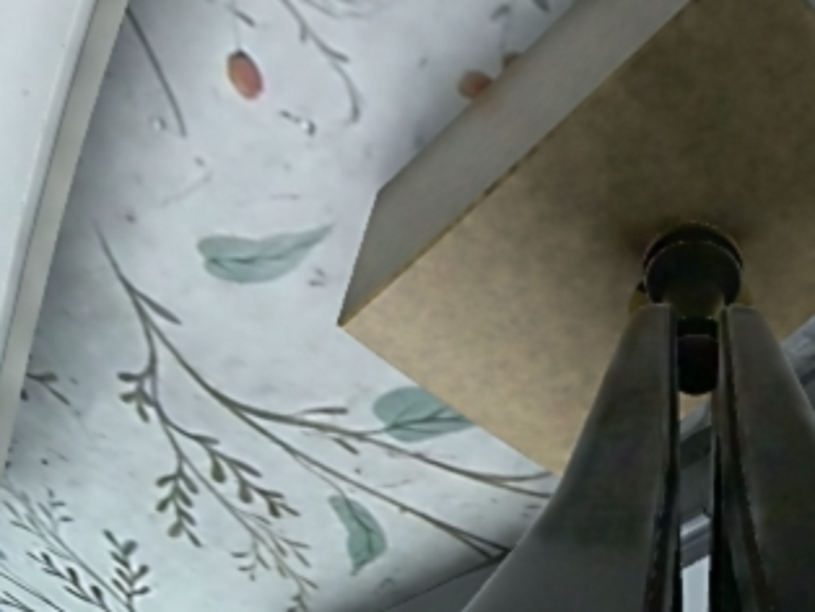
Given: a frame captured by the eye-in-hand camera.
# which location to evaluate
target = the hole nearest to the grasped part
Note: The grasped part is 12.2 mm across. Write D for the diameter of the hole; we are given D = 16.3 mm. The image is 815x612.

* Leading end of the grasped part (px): (692, 263)
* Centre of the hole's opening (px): (690, 310)
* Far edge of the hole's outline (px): (703, 356)
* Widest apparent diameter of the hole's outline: 127 px
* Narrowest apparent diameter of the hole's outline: 98 px
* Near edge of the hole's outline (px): (677, 260)
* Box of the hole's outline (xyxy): [627, 258, 753, 358]
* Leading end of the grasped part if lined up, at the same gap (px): (691, 313)
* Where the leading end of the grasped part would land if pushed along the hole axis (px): (691, 259)
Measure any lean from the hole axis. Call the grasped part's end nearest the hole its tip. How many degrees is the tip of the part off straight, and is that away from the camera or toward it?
3°, away from the camera
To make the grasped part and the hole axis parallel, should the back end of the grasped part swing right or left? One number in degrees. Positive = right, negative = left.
7
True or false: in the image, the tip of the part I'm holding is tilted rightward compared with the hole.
True
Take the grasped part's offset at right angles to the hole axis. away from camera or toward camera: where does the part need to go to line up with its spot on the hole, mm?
away from camera, 7.7 mm
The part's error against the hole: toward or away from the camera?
Toward
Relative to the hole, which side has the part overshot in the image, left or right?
Right
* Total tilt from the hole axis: 8°
